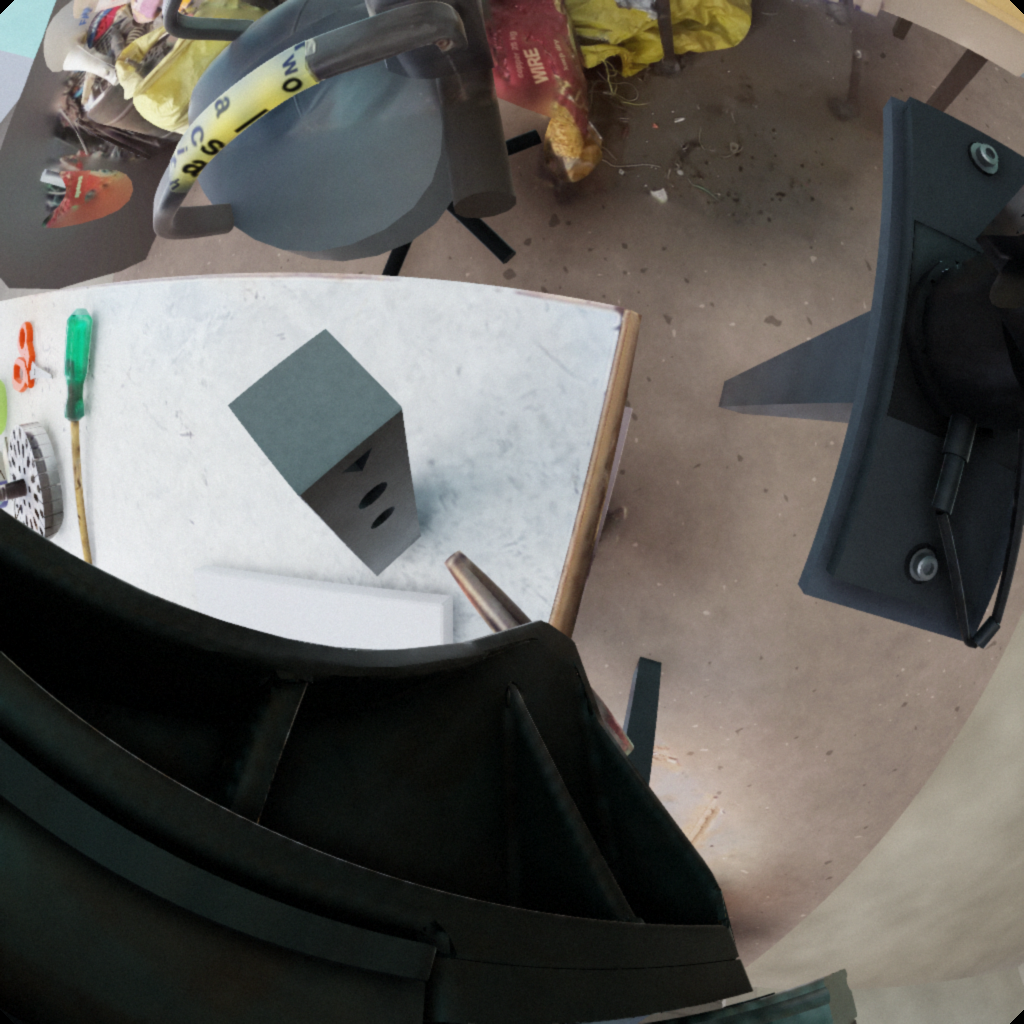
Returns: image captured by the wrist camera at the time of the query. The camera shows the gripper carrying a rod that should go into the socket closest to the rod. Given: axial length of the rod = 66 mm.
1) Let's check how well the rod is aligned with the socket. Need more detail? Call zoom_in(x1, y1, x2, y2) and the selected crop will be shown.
zoom_in(320, 420, 550, 650)
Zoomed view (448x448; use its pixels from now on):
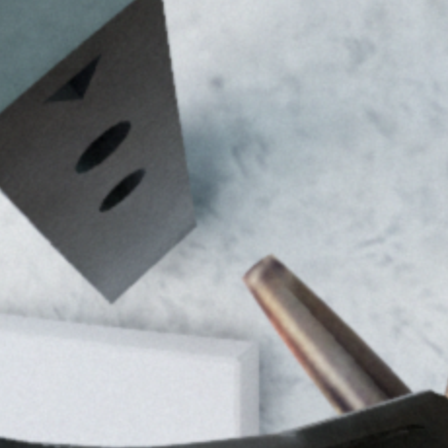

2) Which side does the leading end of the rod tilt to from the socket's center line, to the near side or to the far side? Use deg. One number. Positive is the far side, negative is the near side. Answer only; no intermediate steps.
5

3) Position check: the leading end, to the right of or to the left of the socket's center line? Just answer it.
Right

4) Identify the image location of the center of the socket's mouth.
(103, 147)

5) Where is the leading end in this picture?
(257, 267)

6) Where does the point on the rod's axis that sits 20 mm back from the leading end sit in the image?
(360, 387)

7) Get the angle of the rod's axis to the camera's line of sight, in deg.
80°

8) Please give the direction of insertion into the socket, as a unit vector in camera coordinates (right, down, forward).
[-0.70, -0.71, 0.08]

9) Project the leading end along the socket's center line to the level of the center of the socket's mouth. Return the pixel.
(122, 123)

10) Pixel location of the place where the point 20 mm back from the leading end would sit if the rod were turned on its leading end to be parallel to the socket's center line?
(367, 380)
